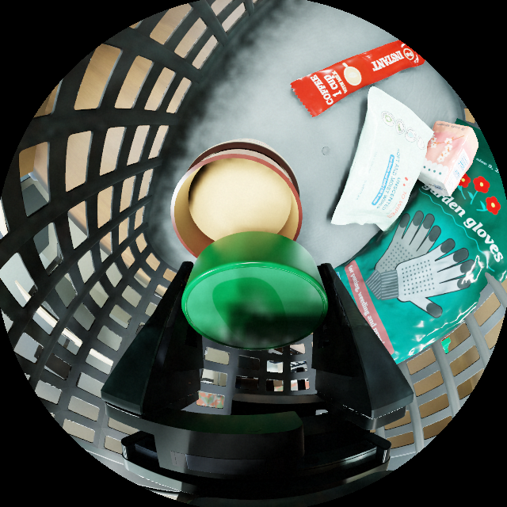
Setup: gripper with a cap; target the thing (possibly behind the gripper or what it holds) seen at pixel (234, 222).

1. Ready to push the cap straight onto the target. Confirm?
Not yet. Swing the cap's rear end 4° away from the camera, pivoting on its leading end. Shift the cap 12.4 mm left and 33.8 mm toward the camera. Then push it straight on.
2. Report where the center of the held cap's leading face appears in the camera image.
(255, 288)
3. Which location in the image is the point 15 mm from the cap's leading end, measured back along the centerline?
(254, 311)
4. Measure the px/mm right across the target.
2.3
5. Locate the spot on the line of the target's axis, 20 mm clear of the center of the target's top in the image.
(228, 251)
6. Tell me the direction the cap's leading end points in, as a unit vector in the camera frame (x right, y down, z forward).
[0.02, -0.57, 0.82]
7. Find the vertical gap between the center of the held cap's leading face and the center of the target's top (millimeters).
6.9
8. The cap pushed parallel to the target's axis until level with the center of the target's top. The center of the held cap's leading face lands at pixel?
(255, 278)
